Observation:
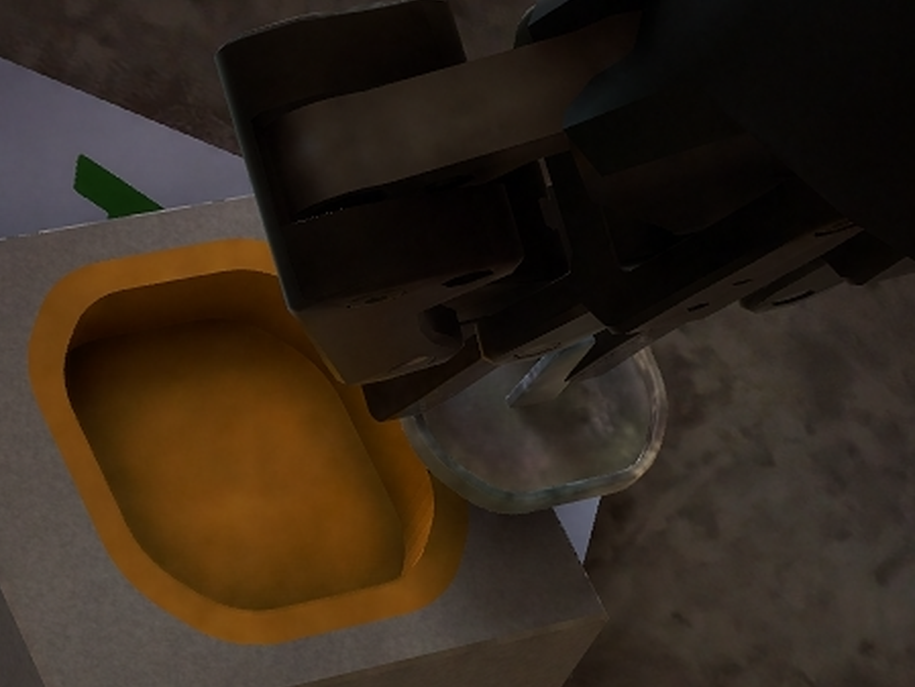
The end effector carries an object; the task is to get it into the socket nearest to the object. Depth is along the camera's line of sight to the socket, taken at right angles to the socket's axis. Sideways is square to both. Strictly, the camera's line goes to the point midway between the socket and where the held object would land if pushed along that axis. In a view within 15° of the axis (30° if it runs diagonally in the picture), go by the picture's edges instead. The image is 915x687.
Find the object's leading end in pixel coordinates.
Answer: [505, 356]
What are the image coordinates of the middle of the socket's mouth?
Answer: [250, 436]
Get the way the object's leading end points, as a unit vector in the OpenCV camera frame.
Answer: [-0.40, 0.43, 0.81]
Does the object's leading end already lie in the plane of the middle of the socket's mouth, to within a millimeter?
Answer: no
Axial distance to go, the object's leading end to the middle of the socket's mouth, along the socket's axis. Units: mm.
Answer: 10.6 mm
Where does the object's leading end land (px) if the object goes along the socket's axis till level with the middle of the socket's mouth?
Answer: [474, 406]
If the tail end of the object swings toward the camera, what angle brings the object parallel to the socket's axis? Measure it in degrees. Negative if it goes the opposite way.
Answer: -5.1
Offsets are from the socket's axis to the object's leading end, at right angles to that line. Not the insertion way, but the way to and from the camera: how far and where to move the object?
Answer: 21.2 mm closer to the camera
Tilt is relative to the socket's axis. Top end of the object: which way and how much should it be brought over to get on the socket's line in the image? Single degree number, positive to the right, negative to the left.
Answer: -5.2°
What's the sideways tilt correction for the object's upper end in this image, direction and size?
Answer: Left, 5.2°
